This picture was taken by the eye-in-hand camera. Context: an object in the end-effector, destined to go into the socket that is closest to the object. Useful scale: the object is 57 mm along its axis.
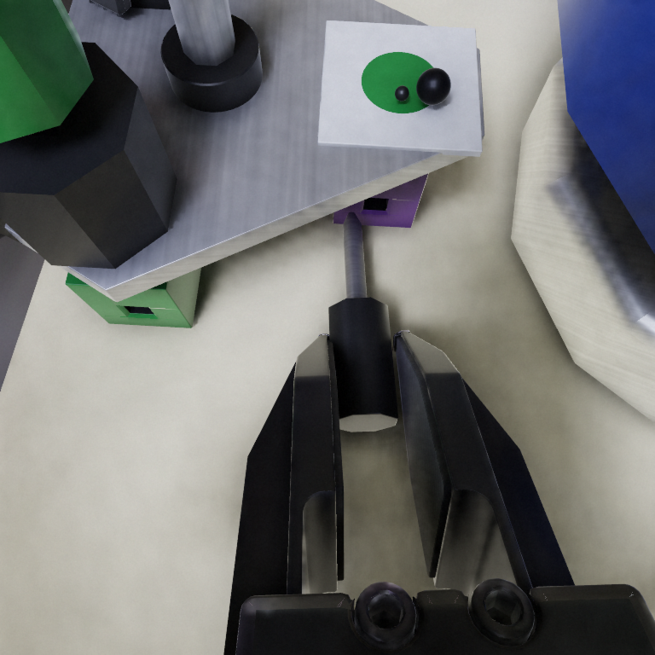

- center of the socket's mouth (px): (375, 205)
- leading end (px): (351, 213)
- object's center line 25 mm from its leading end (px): (356, 295)
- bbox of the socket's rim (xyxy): [363, 198, 388, 212]
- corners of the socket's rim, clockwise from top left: (364, 198), (388, 199), (386, 212), (363, 211)
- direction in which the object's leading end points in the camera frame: [-0.03, -0.90, 0.44]
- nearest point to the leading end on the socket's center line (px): (375, 210)
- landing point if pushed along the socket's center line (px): (351, 208)
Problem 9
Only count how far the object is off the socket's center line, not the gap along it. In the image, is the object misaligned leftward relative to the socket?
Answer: Yes
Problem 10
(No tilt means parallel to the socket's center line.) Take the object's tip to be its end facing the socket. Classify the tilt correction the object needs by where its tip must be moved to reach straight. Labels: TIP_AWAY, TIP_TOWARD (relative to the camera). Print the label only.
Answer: TIP_TOWARD
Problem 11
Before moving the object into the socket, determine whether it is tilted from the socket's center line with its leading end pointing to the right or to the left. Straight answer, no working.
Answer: left
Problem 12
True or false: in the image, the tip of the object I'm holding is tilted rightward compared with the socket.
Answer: False
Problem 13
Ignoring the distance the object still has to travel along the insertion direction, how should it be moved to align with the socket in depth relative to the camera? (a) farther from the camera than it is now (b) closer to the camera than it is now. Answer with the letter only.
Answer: b
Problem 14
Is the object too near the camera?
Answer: No
